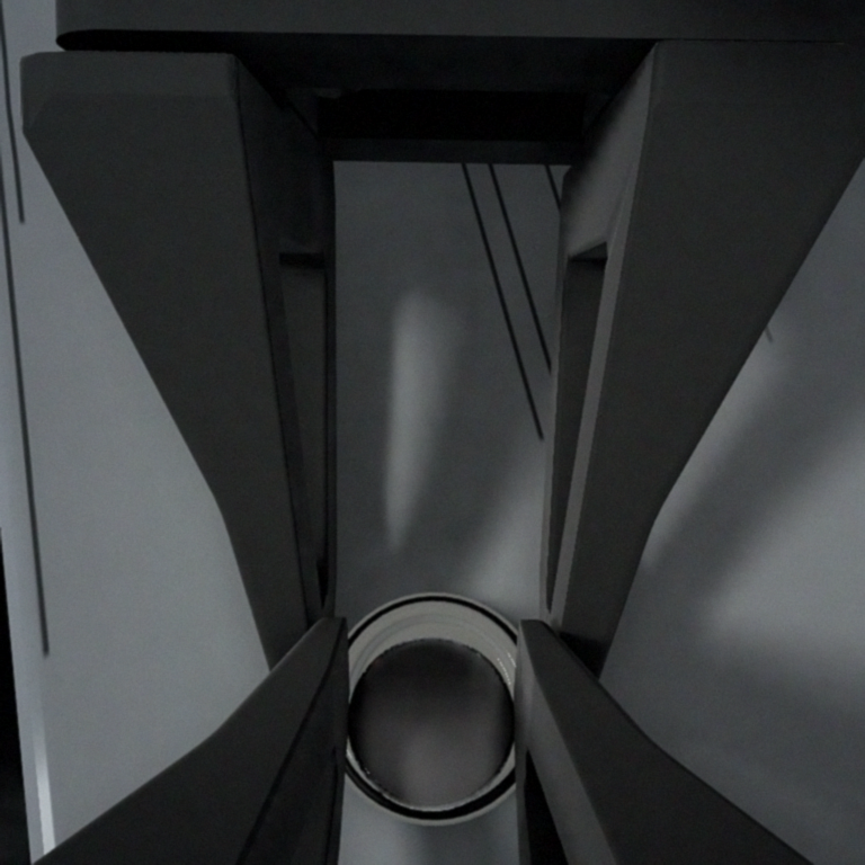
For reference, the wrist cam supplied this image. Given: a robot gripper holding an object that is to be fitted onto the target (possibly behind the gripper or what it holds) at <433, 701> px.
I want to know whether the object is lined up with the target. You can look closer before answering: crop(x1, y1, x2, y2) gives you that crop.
crop(210, 435, 640, 865)
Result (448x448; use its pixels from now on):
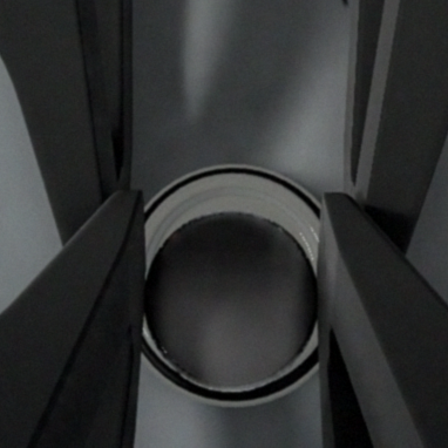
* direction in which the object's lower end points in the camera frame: [-0.01, 0.41, 0.91]
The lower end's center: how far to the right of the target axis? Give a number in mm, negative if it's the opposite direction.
0
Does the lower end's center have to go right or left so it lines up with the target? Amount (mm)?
0 mm
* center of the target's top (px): [233, 277]
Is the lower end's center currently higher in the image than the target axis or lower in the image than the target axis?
lower
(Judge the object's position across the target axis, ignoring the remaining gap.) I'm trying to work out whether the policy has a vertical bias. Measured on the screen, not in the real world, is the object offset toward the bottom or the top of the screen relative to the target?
Bottom
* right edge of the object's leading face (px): [317, 300]
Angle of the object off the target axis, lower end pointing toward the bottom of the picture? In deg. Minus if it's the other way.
5
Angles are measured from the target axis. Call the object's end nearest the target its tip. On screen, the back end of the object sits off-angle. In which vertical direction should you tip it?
Down
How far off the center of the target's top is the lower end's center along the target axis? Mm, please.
Unclear when looking along the axis: probably 0 to 12 mm. A look from the side would help.
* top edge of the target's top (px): [233, 171]
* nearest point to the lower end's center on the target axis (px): [233, 275]
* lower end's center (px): [231, 300]
